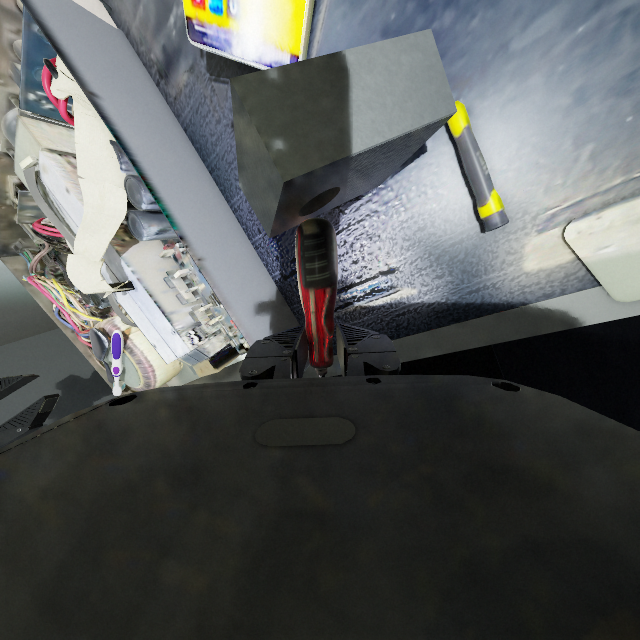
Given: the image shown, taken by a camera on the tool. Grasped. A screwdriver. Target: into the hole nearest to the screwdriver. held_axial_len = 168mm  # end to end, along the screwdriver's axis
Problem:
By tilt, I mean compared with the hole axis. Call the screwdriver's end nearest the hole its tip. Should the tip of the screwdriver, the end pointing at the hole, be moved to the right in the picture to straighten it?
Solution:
No
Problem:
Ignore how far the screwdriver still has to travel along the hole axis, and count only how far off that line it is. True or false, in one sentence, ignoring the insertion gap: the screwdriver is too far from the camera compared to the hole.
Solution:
True, it is too far from the camera.
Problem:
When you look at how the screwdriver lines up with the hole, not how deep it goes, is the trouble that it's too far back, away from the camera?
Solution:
Yes
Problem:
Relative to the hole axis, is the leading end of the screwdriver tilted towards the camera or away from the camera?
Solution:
away
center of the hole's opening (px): [318, 202]
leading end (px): [315, 218]
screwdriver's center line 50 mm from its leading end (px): [318, 286]
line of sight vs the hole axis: 76 degrees
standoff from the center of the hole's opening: 6 mm
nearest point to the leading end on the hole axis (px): [322, 210]
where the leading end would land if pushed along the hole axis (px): [311, 211]
